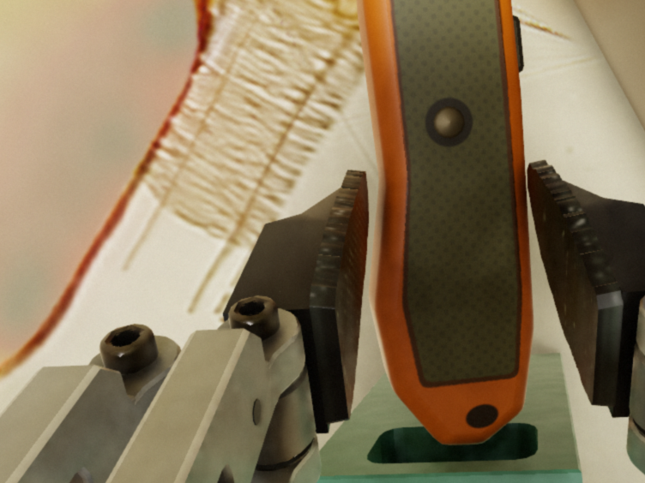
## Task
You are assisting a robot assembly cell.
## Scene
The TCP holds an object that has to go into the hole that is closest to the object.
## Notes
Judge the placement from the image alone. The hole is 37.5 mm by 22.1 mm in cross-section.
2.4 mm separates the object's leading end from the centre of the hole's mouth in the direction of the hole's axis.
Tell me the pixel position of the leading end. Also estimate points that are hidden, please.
(463, 433)

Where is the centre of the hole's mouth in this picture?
(454, 442)

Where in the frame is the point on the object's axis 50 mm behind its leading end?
(445, 214)

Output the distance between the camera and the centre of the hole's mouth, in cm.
15.9 cm

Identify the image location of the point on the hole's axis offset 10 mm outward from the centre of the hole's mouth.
(450, 398)

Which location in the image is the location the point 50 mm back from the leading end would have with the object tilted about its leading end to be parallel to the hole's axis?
(443, 211)

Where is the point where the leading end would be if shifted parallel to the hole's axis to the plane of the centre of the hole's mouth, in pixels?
(464, 443)

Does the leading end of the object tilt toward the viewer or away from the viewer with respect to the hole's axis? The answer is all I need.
Away

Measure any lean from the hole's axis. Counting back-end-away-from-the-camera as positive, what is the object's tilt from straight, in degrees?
-9 degrees

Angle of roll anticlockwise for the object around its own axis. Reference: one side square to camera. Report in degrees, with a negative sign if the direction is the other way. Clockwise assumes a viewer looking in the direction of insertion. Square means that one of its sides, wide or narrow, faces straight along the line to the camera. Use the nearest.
13

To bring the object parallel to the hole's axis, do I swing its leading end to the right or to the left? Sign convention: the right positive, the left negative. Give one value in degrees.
0

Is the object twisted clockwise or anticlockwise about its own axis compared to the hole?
Anticlockwise

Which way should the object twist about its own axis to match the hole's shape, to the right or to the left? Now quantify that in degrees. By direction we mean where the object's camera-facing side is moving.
Left, 21 deg

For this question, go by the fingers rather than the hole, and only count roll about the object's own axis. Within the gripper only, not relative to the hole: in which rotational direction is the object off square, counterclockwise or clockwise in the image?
Counterclockwise

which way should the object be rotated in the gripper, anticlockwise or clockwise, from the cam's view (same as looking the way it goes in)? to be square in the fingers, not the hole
clockwise

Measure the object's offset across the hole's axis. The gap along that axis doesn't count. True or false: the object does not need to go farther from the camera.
False

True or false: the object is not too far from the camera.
True
